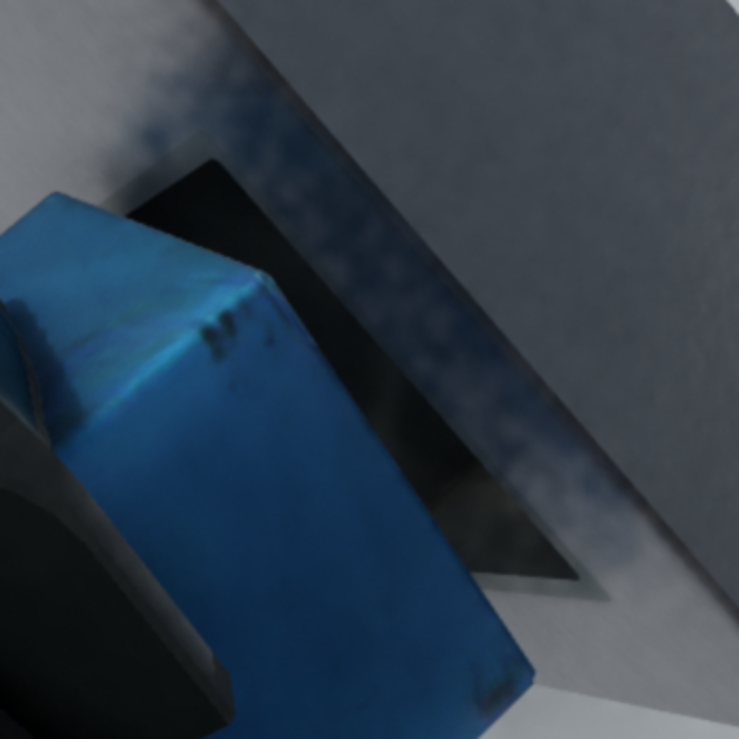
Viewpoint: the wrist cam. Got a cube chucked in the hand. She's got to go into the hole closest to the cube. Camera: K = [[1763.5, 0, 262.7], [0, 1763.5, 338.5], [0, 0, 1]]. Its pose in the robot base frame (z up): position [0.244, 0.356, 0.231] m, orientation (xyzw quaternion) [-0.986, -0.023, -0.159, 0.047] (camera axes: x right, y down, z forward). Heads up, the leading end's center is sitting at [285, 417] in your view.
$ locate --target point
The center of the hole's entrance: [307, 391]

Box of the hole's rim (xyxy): [86, 156, 585, 581]
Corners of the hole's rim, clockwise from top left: [86, 241], [214, 156], [585, 581], [375, 564]
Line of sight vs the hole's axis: 73.3 degrees
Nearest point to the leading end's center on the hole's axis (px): [270, 428]
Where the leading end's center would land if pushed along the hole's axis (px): [323, 379]
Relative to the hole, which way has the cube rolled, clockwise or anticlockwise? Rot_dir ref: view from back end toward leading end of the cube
Clockwise
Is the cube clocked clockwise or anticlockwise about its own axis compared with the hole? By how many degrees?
18.7 degrees clockwise
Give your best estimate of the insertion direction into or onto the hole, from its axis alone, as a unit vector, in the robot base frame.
[0.70, 0.71, 0.00]
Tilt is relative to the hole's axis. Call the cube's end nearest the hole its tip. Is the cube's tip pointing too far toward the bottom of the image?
Yes
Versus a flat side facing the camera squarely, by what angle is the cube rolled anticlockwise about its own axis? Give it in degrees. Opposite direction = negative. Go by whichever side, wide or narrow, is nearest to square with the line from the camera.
-29.0
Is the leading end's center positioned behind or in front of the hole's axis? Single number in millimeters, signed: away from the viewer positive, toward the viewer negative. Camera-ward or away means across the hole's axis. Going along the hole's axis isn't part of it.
-7.0
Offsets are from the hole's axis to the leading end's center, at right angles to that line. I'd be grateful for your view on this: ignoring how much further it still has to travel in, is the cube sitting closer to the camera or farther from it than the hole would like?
closer
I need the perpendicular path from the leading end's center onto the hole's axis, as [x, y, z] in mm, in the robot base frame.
[0.8, -0.8, -6.9]
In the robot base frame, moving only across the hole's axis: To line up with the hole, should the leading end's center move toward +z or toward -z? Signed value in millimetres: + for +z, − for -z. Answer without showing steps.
-6.9
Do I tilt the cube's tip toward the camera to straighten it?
No.
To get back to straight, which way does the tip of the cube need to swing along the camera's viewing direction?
Away from the camera
